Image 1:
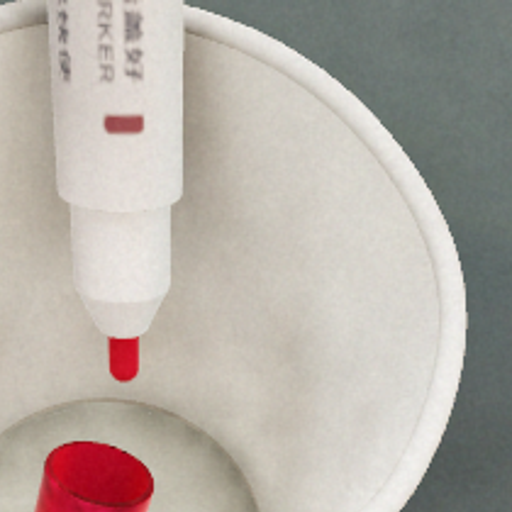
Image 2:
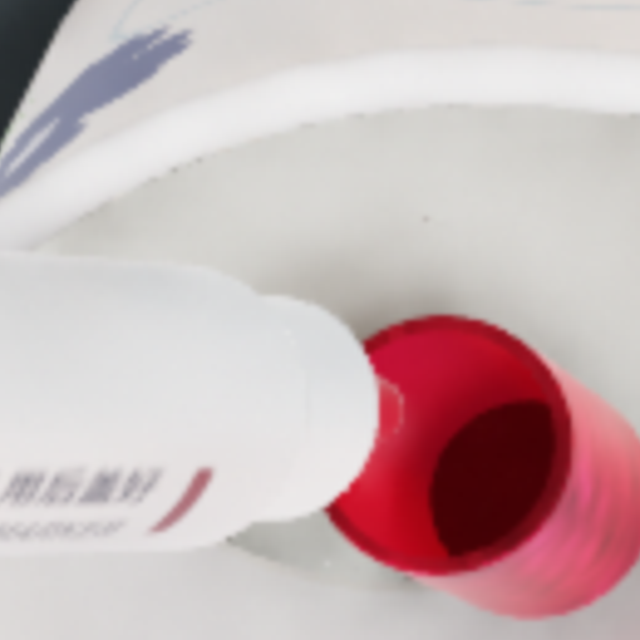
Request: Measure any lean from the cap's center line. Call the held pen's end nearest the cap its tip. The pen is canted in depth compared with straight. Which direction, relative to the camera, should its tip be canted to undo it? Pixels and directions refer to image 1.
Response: Away from the camera

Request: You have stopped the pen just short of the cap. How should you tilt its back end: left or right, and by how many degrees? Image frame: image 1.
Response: Right, 14°
